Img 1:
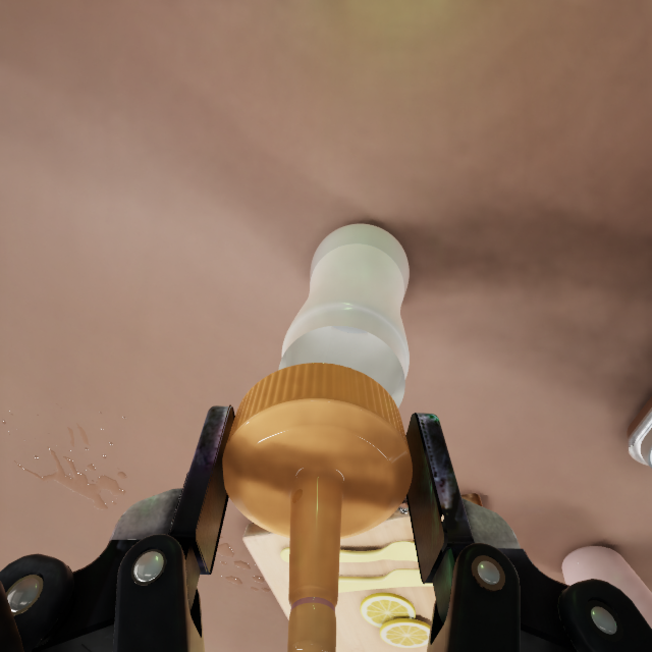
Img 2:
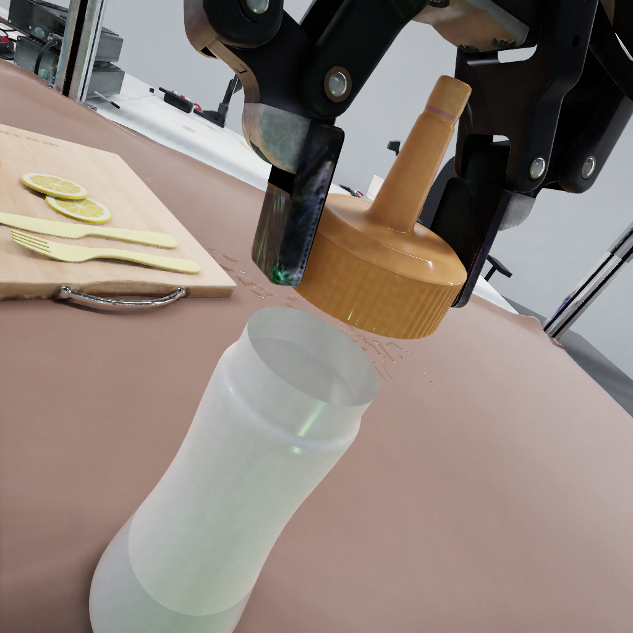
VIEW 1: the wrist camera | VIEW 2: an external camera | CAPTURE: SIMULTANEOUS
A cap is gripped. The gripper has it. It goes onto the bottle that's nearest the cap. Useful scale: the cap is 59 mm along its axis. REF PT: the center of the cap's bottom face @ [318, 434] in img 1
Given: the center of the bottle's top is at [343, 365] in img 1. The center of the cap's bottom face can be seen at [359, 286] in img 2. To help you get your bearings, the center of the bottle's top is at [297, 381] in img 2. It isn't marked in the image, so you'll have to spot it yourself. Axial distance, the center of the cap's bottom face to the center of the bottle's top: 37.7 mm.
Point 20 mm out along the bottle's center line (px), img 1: [338, 393]
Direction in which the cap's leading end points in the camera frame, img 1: [0.00, -0.42, 0.91]
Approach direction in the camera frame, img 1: [0.13, -0.40, 0.91]
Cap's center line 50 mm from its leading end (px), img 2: [438, 119]
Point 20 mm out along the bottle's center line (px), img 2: [325, 335]
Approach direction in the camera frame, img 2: [-0.46, 0.78, 0.42]
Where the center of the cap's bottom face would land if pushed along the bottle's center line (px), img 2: [304, 374]
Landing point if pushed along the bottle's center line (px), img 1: [331, 373]

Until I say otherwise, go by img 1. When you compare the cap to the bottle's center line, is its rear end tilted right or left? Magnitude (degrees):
Right, 7 degrees

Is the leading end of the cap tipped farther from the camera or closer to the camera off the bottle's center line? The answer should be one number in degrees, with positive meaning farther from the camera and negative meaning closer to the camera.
0

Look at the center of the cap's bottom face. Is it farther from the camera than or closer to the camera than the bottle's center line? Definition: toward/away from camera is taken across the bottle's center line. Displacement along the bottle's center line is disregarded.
Farther

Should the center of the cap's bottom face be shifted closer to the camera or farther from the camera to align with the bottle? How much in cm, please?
Closer, 0.46 cm
